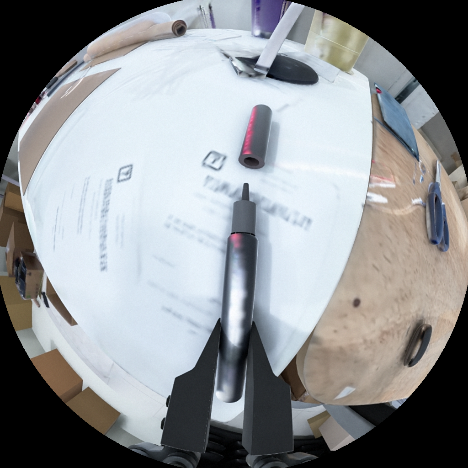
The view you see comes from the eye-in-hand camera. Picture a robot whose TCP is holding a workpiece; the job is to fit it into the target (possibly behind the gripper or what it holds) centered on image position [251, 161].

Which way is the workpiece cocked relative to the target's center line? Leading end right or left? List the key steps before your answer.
Leading end at (246, 183)
50 mm back along its center line: (239, 284)
If it were straight, that would be at (224, 280)
The difference has a component of 14.5 px right
At about 2.17 px/mm, that's 14.5 / 2.17 = 6.7 mm
Its tail end leans asin(6.7 / 50) = 8° that way, so its leading end points left
Answer: Left
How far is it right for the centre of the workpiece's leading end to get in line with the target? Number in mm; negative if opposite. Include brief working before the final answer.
Leading end at (246, 183), target at (251, 161)
Gap along the axis ≈ 15.6 mm
Pushed straight in, it lands at (251, 159)
Its miss has a component of 0.5 px left
Scale that way ≈ 1.78 px/mm
Offset = 0.5 / 1.78 = 0.3 mm
Answer: +0.3
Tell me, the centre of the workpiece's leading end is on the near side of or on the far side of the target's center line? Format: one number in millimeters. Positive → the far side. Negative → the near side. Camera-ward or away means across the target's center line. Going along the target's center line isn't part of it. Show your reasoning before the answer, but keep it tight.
Leading end at (246, 183), target at (251, 161)
Gap along the axis ≈ 15.6 mm
Pushed straight in, it lands at (251, 159)
Its miss has a component of 2.0 px to the near side
Scale that way ≈ 0.96 px/mm
Offset = 2.0 / 0.96 = 2.1 mm
Answer: -2.1
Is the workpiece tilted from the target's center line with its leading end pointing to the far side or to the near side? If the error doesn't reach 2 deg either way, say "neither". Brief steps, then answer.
If it were straight, the workpiece would be seen about 64° from end-on
It's seen about 59° from end-on
Its tail end leans 64 - 59 = 5° to the near side, so its leading end points to the far side
Answer: Far side
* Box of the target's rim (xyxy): [243, 157, 259, 166]
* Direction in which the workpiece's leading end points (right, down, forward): [0.08, -0.97, 0.23]
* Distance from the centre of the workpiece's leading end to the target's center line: 2.1 mm
